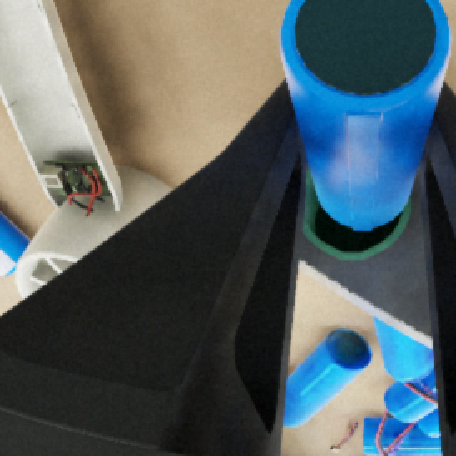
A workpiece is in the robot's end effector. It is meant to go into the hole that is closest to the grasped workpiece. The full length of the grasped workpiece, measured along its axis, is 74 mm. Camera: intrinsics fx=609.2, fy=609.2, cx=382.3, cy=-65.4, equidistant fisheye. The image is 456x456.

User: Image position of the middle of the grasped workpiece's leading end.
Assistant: [363, 186]
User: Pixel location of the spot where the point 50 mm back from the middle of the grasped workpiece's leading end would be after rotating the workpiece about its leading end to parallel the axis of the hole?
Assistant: [344, 95]
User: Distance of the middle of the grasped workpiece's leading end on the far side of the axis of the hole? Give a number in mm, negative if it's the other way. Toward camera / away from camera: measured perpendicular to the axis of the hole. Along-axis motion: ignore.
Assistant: 3.2
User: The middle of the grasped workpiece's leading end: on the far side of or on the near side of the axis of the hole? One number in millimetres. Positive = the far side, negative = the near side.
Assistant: 3.2
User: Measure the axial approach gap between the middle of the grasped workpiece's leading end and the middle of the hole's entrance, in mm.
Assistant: 1.4 mm
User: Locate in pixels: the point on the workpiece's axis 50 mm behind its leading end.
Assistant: [364, 105]
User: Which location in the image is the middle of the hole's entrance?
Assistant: [352, 203]
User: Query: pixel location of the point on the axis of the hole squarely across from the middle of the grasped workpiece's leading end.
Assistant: [352, 202]
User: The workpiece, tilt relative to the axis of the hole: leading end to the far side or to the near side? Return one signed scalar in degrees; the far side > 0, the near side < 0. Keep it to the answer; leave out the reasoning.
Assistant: 3
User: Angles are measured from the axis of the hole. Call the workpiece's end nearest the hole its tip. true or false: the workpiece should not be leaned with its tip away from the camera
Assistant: true
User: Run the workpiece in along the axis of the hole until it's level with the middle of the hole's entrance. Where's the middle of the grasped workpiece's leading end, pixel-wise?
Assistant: [363, 187]
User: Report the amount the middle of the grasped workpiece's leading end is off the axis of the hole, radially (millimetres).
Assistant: 4.7 mm
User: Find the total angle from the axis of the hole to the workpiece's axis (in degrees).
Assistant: 4°
